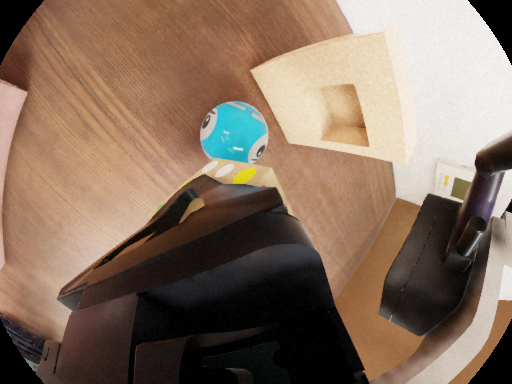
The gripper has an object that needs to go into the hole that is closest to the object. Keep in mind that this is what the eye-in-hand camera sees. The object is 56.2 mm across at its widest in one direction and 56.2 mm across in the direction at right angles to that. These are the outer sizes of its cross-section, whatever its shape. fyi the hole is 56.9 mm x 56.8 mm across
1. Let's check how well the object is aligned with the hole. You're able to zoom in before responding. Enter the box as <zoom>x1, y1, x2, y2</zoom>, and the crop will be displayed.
<zoom>160, 70, 450, 360</zoom>
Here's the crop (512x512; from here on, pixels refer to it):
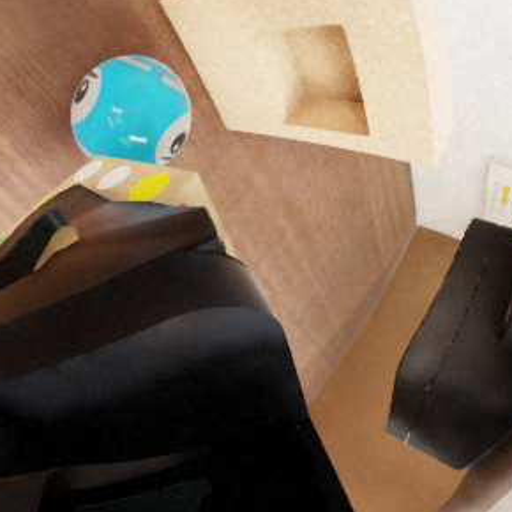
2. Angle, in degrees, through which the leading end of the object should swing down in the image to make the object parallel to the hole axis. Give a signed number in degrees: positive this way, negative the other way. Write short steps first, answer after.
Leading end at (177, 226)
10 mm back along its center line: (156, 247)
If it were straight, that would be at (155, 247)
The difference has a component of 0.3 px up in the image
At about 3.08 px/mm, that's 0.3 / 3.08 = 0.1 mm
Its back end leans asin(0.1 / 10) = 1° that way, so its leading end points down in the image
Final answer: -1
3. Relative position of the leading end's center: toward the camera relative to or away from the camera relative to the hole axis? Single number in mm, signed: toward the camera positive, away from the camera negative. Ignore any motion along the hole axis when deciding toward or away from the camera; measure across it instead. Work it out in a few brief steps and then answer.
Leading end at (177, 226), hole at (307, 81)
Gap along the axis ≈ 98.9 mm
Pushed straight in, it lands at (326, 78)
Its miss has a component of 15.7 px toward the camera
Scale that way ≈ 1.47 px/mm
Offset = 15.7 / 1.47 = 10.7 mm
Final answer: 10.7
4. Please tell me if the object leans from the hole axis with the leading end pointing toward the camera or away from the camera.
Away
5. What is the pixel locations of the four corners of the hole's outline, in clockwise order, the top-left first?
(244, 34), (342, 23), (370, 137), (281, 123)
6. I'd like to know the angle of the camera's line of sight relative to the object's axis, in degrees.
70 degrees
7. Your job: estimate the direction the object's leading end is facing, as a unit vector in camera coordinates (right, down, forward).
[0.68, -0.64, 0.35]
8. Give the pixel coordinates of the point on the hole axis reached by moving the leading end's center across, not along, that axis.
(162, 221)
